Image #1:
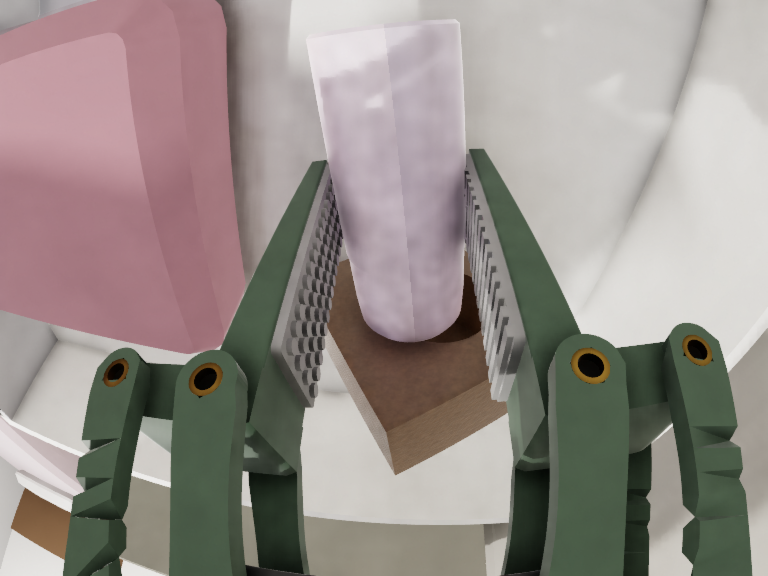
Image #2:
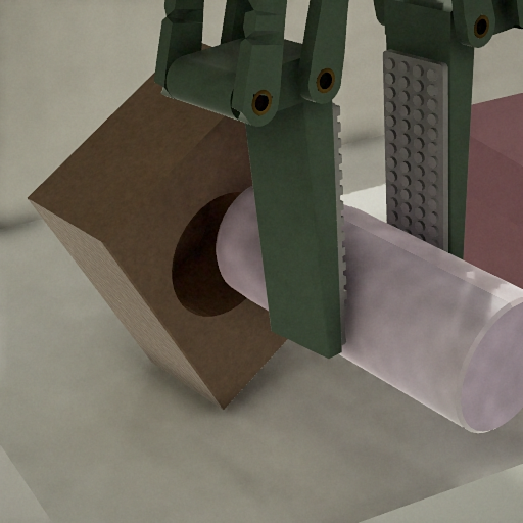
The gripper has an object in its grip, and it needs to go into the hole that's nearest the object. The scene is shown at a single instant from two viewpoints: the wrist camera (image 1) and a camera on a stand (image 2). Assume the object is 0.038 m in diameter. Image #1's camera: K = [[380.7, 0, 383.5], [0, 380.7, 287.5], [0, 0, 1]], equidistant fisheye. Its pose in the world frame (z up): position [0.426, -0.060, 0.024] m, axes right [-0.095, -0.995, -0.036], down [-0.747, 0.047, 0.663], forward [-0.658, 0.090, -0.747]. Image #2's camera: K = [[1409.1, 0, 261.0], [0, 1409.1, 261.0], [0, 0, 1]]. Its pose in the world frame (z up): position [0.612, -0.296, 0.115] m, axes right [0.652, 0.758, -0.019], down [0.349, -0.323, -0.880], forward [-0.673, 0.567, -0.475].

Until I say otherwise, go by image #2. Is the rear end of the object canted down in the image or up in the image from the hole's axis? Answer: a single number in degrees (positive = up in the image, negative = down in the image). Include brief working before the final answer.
Leading end at (257, 231)
50 mm back along its center line: (378, 297)
If it were straight, that would be at (376, 293)
The difference has a component of 2.4 px down in the image
At about 3.67 px/mm, that's 2.4 / 3.67 = 0.7 mm
Its rear end leans asin(0.7 / 50) = 1° that way, so its leading end points up in the image
So: -1

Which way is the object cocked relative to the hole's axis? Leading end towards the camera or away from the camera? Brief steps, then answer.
If it were straight, the object would be seen about 47° from end-on
It's seen about 49° from end-on
Its rear end leans 49 - 47 = 2° away from the camera, so its leading end points towards the camera
So: Towards

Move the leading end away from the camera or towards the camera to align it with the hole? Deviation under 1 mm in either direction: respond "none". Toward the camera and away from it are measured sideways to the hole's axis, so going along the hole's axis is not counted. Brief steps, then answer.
Image #2: leading end at (257, 231), hole at (224, 255)
Image #1: leading end at (411, 309), hole at (441, 303)
Let g be the gap along the axis, d the offset away from image #2's camera, and s the offset downward in image #2
s ≈ -10.7 mm
In image #2 it looks 5.2 mm out along the axis: 0.72 g + 0.69 d + 0.01 s = 5.2
In image #1 it looks -11.0 mm across the axis (right is positive): -0.82 d + 0.57 s = -11.0
Solving: g = 1.6 mm, d = 6.0 mm
So: Towards

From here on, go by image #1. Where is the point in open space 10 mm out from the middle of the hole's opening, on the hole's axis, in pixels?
(442, 283)

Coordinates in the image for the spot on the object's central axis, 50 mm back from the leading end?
(399, 183)

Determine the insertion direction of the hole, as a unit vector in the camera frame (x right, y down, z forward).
[0.10, 0.75, 0.66]

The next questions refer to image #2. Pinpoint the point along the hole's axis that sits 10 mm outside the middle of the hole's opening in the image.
(246, 267)

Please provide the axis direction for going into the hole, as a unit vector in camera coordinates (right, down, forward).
[-0.65, -0.35, 0.67]

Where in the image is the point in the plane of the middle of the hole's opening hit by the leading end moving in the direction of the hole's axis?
(253, 229)

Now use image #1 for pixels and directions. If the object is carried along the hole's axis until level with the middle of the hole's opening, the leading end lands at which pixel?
(412, 312)
